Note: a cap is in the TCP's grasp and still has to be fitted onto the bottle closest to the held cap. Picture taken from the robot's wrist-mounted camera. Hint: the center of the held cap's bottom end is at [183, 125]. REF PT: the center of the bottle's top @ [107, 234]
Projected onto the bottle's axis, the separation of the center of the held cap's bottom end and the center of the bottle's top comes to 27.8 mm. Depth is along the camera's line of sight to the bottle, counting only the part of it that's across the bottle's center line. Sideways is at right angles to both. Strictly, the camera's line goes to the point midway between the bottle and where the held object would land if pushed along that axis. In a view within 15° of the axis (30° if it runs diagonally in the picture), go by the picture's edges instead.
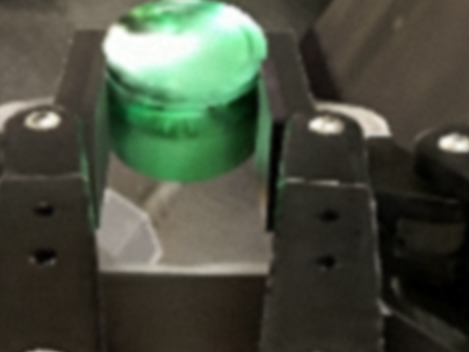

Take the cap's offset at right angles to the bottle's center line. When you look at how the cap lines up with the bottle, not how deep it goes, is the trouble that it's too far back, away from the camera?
Yes

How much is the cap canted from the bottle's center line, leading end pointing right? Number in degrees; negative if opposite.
24.9

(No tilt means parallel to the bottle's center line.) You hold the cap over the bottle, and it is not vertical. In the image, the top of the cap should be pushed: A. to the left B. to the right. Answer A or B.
B

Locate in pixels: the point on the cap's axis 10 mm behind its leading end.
[183, 86]

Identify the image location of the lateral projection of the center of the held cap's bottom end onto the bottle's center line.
[168, 151]

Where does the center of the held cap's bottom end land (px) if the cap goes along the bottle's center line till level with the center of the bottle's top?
[122, 209]

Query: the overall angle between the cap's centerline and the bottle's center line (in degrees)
27.1
